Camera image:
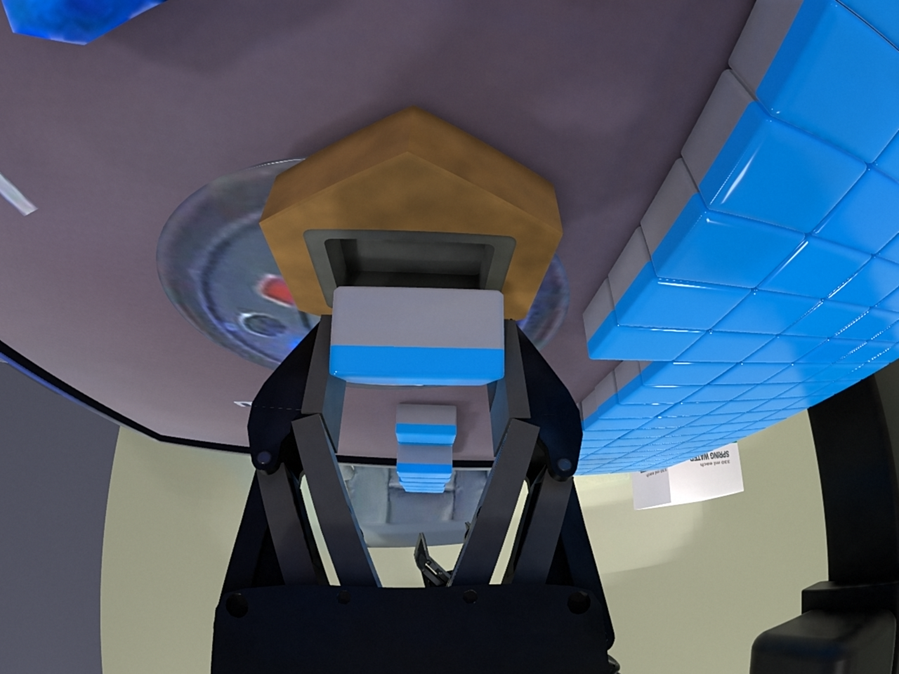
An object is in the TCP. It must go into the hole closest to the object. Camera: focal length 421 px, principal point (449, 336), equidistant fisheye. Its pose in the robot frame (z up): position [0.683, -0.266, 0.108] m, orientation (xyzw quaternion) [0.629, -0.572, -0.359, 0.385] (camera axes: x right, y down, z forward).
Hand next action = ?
Swing the object's back end 17° nearer to the camera, pivoting on its leading end. Move the object 3.7 mm to the left and 2.5 mm further from the camera. Then guide it straight in.

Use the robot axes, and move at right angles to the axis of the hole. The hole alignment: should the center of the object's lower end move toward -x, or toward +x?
-x

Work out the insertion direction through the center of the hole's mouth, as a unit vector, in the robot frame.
[0.00, 0.00, -1.00]

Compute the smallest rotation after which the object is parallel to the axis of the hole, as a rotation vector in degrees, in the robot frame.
[-1, 17, 0]
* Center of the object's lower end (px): (418, 302)
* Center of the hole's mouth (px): (409, 276)
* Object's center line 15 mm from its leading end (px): (417, 346)
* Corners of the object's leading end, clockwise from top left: (332, 285), (504, 289), (485, 315), (351, 312)
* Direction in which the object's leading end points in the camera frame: [0.01, -0.99, 0.17]
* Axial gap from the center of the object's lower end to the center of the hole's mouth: 11.8 mm
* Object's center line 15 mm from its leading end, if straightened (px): (416, 342)
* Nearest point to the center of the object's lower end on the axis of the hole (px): (407, 305)
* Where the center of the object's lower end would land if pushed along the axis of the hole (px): (420, 273)
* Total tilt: 17°
